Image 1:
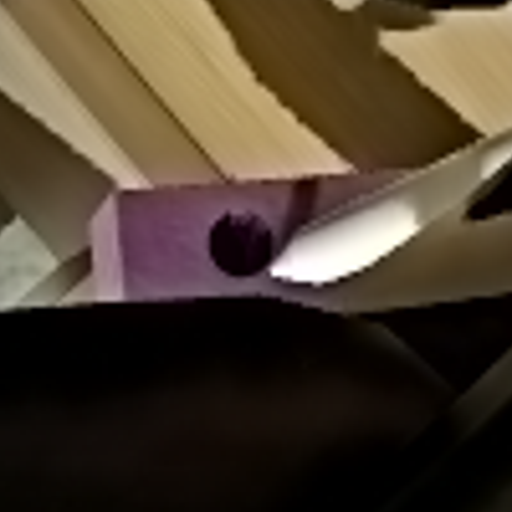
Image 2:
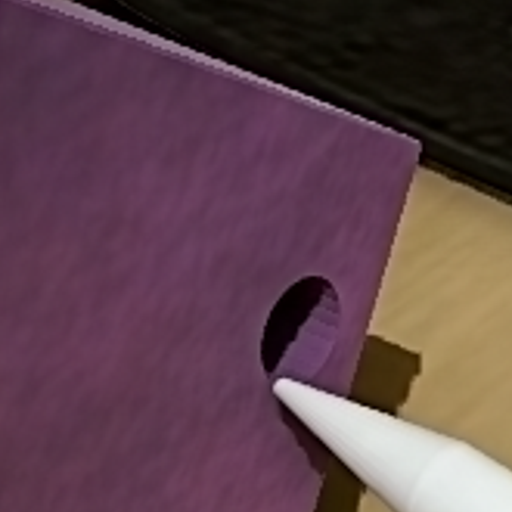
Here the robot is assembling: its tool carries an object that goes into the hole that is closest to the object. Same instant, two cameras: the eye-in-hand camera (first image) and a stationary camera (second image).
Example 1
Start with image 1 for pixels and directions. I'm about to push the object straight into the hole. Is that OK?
No. Swing the object's back end 9 degrees left and 4 degrees toward the bottom of the picture, pivoting on its leading end. Move the object 4.8 mm left and 4.3 mm toward the top of the picture. Then push it straight in.
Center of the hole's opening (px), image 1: (241, 244)
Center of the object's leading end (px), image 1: (273, 271)
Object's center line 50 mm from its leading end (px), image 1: (421, 208)
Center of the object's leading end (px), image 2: (277, 384)
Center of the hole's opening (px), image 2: (302, 332)
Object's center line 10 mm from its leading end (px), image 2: (372, 444)
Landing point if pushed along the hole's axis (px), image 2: (254, 374)
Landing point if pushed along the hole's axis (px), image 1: (270, 272)
